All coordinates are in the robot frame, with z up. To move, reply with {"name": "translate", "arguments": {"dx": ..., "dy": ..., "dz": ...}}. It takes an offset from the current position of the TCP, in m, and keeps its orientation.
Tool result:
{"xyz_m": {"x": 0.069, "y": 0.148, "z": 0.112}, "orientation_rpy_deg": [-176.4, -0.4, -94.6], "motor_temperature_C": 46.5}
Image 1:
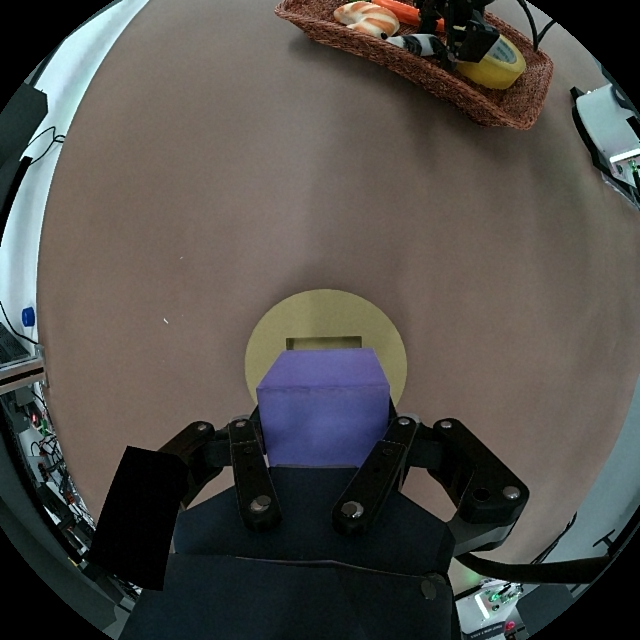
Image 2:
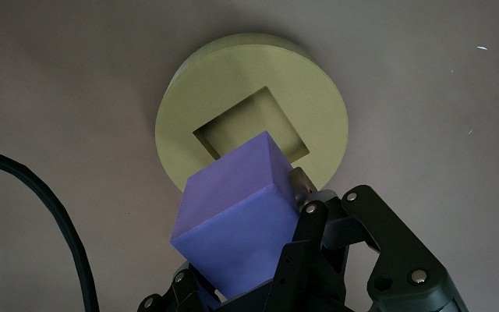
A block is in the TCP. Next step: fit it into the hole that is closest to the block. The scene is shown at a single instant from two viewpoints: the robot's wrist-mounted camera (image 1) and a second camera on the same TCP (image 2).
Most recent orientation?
[-176.4, -0.4, -94.6]
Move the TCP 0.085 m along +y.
{"name": "translate", "arguments": {"dx": 0.000, "dy": 0.085, "dz": 0.000}}
